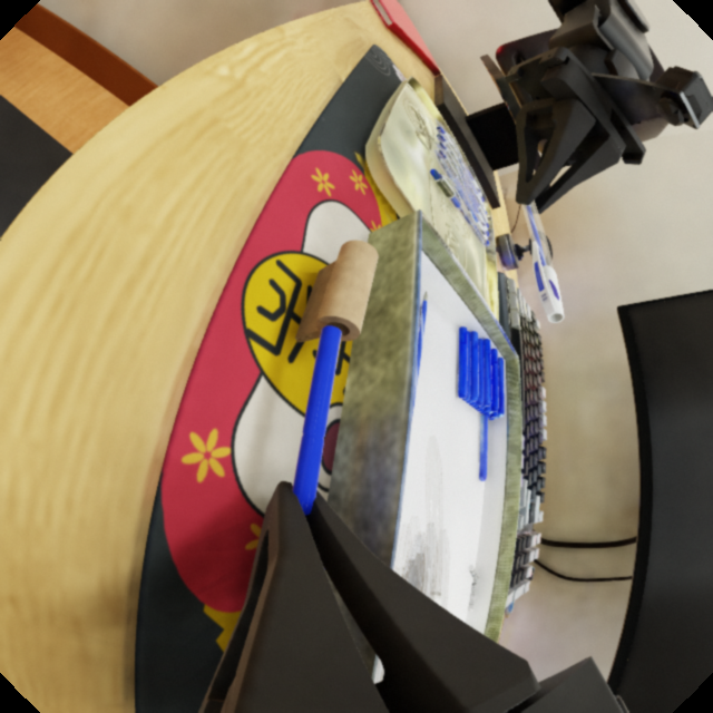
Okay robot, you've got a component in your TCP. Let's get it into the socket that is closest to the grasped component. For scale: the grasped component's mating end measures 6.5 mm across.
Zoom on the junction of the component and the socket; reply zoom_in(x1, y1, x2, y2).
zoom_in(250, 260, 410, 420)
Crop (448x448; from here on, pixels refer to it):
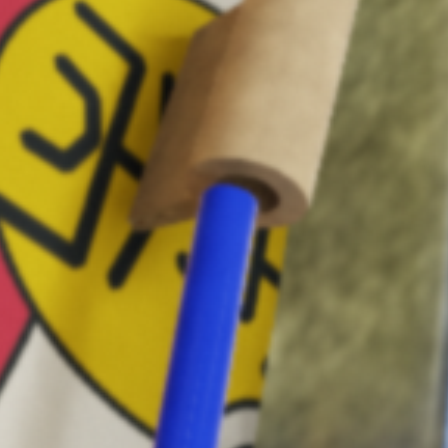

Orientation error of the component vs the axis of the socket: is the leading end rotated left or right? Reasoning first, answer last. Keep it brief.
Leading end at (229, 197)
20 mm back along its center line: (199, 365)
If it were straight, that would be at (184, 358)
The difference has a component of 16.5 px right
At about 9.56 px/mm, that's 16.5 / 9.56 = 1.7 mm
Its tail end leans asin(1.7 / 20) = 5° that way, so its leading end points left
Answer: Left

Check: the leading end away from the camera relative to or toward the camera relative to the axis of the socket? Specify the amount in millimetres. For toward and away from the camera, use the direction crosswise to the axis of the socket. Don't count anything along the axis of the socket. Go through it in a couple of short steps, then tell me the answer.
Leading end at (229, 197), socket at (246, 194)
Gap along the axis ≈ 2.3 mm
Pushed straight in, it lands at (234, 181)
Its miss has a component of 9.5 px toward the camera
Scale that way ≈ 4.44 px/mm
Offset = 9.5 / 4.44 = 2.1 mm
Answer: 2.1 mm toward
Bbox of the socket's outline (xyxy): [213, 174, 279, 213]
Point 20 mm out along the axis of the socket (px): (203, 350)
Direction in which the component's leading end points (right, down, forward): [0.13, -0.91, 0.39]
